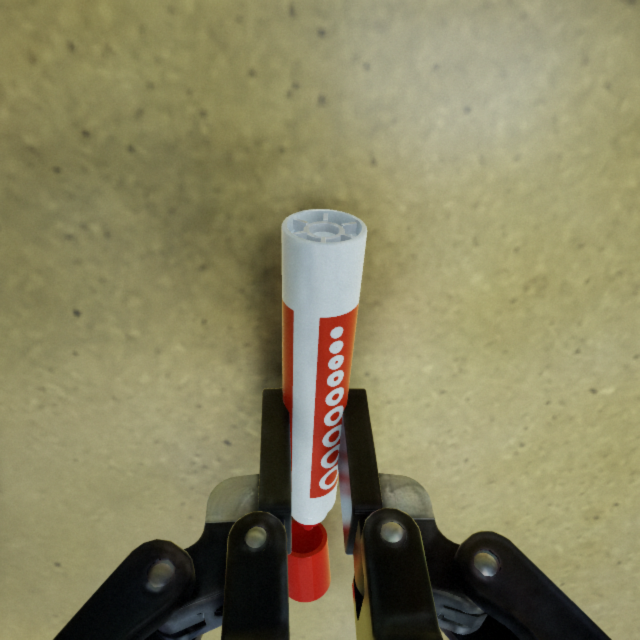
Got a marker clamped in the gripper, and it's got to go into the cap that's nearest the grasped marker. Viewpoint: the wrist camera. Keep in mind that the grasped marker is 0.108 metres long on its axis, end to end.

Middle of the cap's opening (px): (303, 536)
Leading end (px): (308, 526)
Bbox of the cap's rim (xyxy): [284, 520, 322, 553]
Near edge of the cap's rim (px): (304, 553)
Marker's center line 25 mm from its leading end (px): (310, 477)
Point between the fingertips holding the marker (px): (313, 409)
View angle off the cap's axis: 38°
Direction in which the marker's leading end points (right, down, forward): [-0.05, 0.82, 0.57]
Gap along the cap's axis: 8.6 mm
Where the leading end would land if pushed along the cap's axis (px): (308, 543)

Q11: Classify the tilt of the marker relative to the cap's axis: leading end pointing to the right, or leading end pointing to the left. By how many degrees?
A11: 4° left

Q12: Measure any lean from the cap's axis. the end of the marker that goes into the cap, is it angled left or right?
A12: left

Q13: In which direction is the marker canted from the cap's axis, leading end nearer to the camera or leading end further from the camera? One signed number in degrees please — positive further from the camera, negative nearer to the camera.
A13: 6

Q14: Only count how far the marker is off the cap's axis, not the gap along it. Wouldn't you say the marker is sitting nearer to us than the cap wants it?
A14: Yes

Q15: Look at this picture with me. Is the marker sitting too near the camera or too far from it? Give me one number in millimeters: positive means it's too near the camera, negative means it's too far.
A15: +2.9 mm
